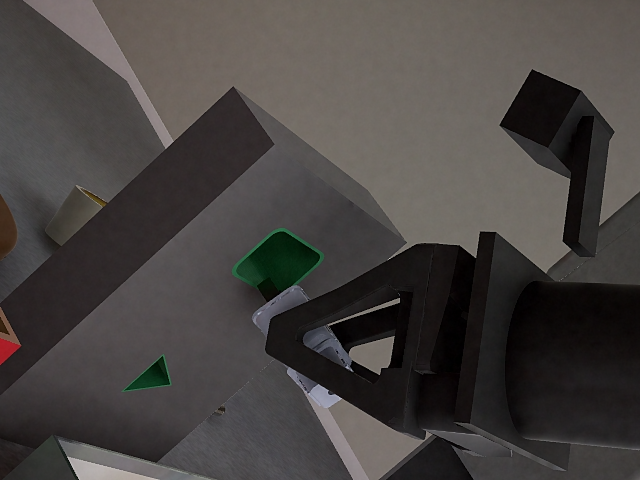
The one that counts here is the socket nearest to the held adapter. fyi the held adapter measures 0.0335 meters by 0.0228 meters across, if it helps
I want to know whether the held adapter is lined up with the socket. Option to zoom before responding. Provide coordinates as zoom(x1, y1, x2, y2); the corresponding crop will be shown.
zoom(140, 170, 350, 380)
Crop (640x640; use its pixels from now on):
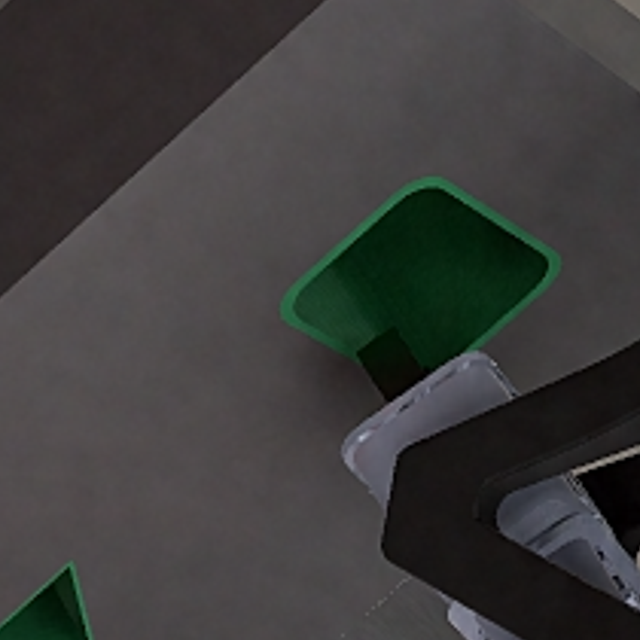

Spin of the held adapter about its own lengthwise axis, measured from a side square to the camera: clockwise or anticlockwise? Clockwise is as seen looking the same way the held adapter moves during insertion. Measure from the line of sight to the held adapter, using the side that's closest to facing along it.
Anticlockwise

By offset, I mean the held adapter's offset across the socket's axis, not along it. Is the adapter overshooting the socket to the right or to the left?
left

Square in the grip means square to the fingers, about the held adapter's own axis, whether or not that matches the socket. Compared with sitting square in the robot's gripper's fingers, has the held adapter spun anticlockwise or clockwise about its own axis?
Clockwise

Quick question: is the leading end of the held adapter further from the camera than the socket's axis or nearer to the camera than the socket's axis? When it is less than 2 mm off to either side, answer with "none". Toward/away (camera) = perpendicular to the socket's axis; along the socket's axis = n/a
Further

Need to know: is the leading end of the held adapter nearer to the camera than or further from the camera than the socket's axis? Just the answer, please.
Further

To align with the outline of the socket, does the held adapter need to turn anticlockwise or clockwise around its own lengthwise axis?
Anticlockwise
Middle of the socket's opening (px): (423, 286)
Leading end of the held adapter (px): (392, 360)
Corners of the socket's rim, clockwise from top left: (279, 308), (425, 177), (561, 265), (421, 389)
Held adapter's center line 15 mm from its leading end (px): (446, 441)
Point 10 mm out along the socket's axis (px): (458, 339)
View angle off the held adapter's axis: 58°
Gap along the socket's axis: 4.2 mm
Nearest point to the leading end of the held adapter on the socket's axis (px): (438, 308)
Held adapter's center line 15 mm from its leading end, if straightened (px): (445, 441)
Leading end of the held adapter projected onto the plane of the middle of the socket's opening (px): (377, 338)
